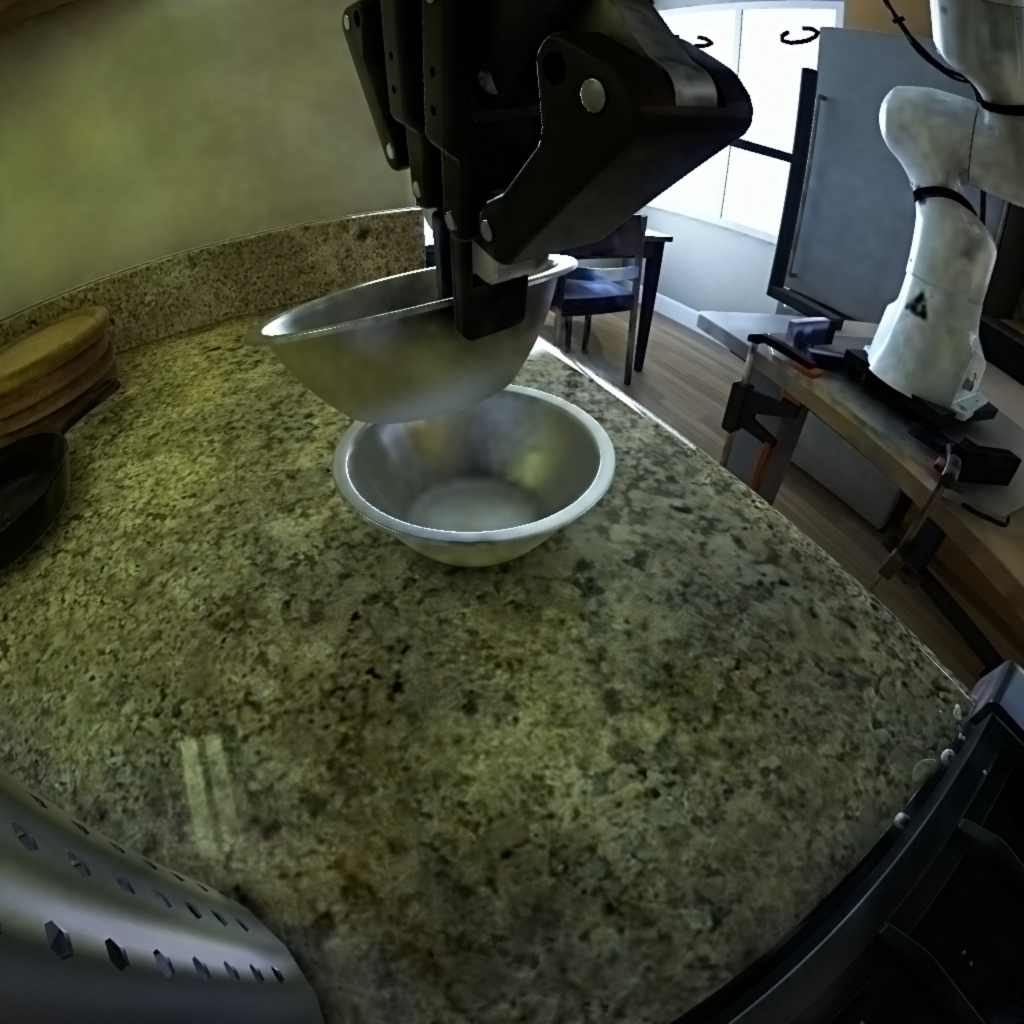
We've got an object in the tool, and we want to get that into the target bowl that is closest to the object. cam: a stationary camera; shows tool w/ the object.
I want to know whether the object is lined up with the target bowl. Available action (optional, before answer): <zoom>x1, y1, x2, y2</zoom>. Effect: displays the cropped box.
<zoom>160, 110, 740, 690</zoom>
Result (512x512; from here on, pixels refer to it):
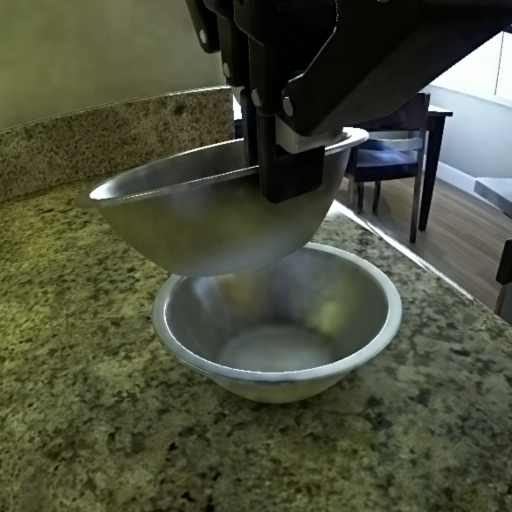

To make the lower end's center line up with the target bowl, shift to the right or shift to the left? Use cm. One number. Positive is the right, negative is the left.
1.9

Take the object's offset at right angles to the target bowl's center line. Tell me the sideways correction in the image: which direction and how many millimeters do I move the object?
Right, 19 mm

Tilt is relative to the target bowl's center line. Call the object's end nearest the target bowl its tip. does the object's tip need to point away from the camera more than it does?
yes

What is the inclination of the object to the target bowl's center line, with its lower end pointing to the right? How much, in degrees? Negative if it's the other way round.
9

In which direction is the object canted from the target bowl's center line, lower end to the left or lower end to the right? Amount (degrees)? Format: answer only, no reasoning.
right, 9°

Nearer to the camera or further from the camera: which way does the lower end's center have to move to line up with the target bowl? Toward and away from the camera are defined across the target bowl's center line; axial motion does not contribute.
further

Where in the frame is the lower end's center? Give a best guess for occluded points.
(239,248)

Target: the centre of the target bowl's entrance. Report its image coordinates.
(276,295)

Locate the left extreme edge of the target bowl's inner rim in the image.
(164,301)

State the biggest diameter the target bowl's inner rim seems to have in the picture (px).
226 px

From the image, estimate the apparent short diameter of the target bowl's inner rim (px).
126 px

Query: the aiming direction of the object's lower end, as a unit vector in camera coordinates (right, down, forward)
[0.15, 0.83, 0.54]

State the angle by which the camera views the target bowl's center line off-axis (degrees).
57°

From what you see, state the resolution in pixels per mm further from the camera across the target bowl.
1.0

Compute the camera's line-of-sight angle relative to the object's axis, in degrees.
72°

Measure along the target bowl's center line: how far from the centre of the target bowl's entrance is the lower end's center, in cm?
3.4 cm

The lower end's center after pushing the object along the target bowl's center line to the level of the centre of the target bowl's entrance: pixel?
(243,304)

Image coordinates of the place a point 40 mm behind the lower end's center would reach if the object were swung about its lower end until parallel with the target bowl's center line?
(234,172)
